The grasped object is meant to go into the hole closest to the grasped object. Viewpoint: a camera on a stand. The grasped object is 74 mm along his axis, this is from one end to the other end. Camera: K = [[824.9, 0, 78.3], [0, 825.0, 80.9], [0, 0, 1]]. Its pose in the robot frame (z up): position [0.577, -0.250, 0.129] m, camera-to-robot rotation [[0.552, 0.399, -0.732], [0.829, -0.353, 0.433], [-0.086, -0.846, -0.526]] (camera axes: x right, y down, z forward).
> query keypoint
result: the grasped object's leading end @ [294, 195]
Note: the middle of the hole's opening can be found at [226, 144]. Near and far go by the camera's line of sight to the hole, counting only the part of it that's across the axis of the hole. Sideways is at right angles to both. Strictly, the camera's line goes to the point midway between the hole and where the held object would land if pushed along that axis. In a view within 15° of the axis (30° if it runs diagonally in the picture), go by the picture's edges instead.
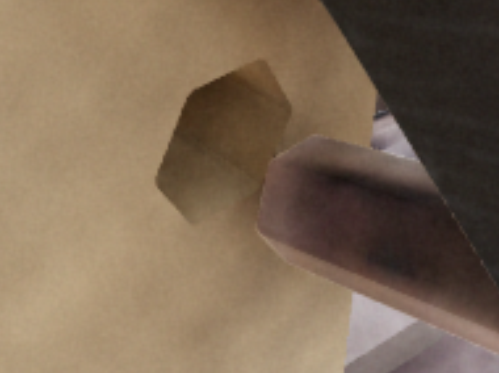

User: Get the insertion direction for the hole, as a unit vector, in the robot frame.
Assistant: [-1.00, 0.00, 0.00]

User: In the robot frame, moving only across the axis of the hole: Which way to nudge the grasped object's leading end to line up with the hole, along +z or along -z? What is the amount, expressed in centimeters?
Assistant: +z, 0.57 cm

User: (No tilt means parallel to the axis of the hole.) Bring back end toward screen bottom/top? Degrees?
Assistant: Toward screen bottom, 12.1°

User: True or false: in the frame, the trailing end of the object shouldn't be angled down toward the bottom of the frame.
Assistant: False

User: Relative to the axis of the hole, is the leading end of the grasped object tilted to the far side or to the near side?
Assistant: Far side

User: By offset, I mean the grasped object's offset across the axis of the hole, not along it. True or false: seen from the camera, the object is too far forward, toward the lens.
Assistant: False

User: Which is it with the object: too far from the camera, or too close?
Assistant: Too far from the camera, 7.3 mm.

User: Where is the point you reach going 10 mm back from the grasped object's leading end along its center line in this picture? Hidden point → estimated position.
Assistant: [395, 230]

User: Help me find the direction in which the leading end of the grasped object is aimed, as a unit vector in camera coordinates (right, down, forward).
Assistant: [-0.55, -0.15, 0.82]

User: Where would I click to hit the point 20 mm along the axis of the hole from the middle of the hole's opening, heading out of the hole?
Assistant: [437, 284]

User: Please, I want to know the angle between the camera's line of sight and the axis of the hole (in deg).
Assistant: 53.8°

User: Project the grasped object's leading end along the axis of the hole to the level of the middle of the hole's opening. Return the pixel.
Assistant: [264, 176]

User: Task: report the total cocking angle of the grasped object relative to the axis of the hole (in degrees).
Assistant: 15.2°
